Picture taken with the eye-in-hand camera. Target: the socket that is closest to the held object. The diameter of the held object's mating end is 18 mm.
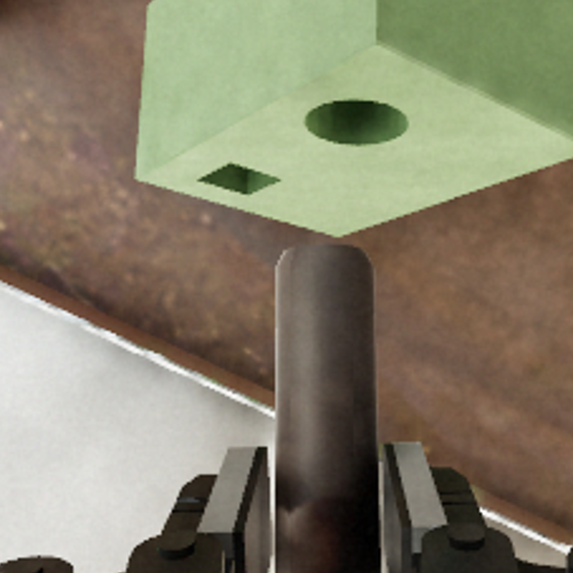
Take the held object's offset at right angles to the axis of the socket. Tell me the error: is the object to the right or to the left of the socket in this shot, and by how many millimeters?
To the left, 5 millimeters
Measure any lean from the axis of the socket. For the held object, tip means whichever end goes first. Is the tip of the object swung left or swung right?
It's swung left.
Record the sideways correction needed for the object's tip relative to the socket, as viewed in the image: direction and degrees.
Right, 2°
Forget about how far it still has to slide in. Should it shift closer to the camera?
No
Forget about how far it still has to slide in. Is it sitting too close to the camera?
Yes
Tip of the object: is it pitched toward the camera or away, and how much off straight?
Toward, 5°
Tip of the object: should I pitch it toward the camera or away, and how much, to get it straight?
Away, 5°
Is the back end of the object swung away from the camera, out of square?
Yes
